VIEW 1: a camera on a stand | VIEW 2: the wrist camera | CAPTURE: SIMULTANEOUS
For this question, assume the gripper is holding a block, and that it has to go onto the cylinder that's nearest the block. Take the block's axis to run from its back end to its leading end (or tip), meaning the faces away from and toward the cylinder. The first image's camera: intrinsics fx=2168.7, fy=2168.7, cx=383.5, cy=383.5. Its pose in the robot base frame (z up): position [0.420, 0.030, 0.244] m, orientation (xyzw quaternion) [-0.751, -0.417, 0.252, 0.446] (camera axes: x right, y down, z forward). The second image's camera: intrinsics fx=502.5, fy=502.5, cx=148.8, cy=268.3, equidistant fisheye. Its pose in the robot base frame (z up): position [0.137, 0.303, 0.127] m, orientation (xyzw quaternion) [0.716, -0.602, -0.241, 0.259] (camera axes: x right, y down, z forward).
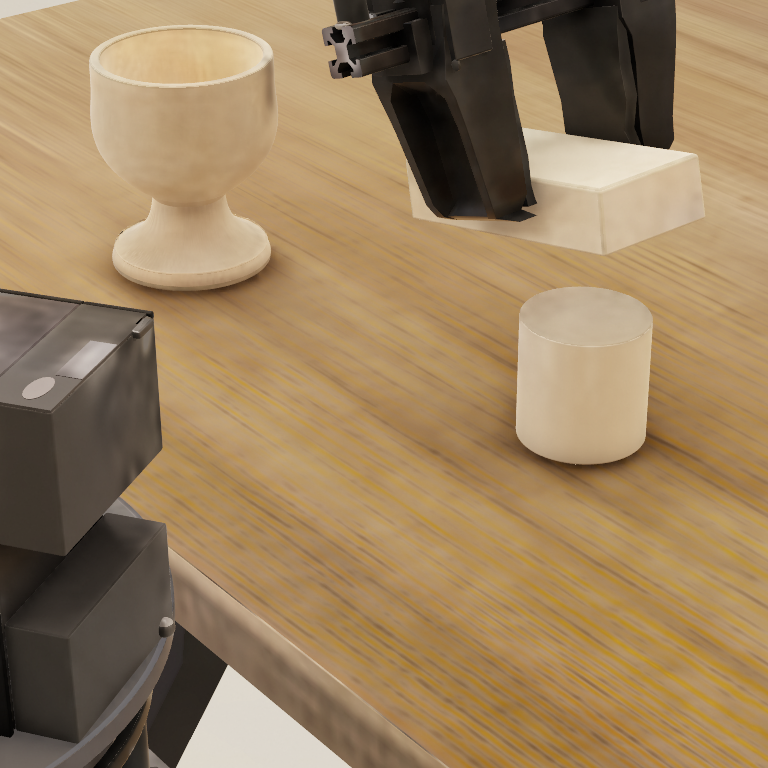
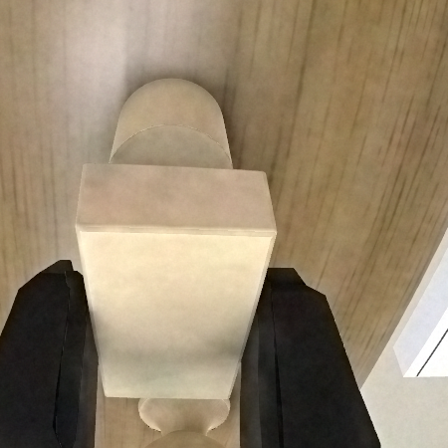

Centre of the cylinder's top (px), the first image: [586, 315]
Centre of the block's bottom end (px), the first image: [554, 218]
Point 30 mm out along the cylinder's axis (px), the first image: [591, 189]
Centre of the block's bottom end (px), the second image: [171, 277]
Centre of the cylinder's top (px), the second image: [170, 184]
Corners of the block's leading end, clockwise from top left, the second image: [82, 162], [267, 166], [226, 349], [109, 347]
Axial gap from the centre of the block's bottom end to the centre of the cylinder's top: 2.01 cm
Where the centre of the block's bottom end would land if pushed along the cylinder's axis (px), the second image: [171, 220]
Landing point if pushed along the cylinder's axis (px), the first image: [552, 300]

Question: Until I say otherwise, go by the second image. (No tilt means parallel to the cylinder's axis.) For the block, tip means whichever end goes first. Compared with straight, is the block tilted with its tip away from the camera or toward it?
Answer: It's tilted with its tip toward the camera.

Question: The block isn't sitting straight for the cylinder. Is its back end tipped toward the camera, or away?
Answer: Away

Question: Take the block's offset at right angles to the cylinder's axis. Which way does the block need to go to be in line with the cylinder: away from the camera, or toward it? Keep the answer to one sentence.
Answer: It needs to go toward the camera.

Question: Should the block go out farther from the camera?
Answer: No
